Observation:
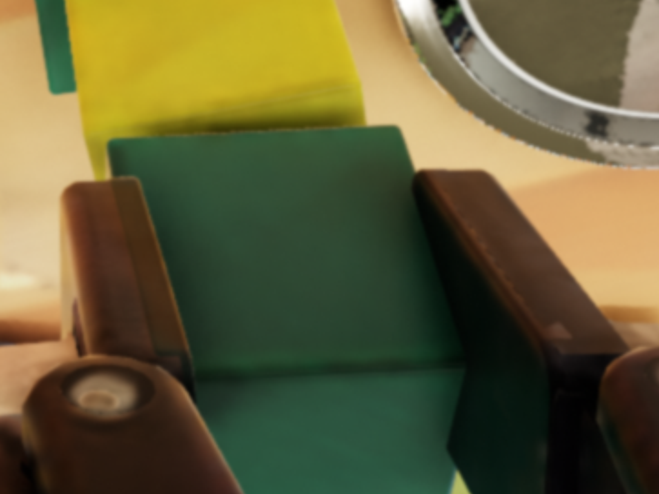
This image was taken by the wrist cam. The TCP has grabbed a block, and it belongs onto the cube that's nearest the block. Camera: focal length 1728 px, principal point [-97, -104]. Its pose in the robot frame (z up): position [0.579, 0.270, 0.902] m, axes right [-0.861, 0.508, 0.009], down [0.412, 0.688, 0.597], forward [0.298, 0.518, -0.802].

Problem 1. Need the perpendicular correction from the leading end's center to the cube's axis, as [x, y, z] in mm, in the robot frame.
[0.5, 2.6, 0.0]
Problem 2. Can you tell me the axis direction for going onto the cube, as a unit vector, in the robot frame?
[0.00, 0.00, -1.00]
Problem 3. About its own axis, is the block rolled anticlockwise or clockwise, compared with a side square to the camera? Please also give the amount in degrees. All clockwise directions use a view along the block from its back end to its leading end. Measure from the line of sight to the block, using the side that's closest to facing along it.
clockwise, 13°
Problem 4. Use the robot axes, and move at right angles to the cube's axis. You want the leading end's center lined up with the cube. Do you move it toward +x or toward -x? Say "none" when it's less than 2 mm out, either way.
none
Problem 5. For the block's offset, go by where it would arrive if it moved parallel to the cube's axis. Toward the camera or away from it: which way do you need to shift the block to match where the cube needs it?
Away
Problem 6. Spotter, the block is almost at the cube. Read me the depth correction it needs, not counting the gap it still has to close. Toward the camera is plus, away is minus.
-2.7 mm
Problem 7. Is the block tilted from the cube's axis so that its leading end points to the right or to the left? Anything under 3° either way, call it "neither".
neither
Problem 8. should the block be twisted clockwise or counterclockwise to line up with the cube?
counterclockwise
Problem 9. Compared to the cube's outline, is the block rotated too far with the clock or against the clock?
with
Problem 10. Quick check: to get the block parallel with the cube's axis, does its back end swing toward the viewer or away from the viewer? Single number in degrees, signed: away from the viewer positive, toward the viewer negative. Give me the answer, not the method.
0
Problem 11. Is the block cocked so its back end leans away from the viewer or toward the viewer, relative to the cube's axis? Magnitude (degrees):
0°
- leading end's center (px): [242, 228]
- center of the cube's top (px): [241, 211]
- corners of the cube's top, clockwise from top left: [84, 131], [366, 82], [386, 285], [130, 325]
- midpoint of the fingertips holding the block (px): [274, 255]
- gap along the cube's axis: 4.7 mm
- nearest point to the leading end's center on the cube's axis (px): [248, 244]
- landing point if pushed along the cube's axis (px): [235, 194]
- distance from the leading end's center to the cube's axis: 2.7 mm
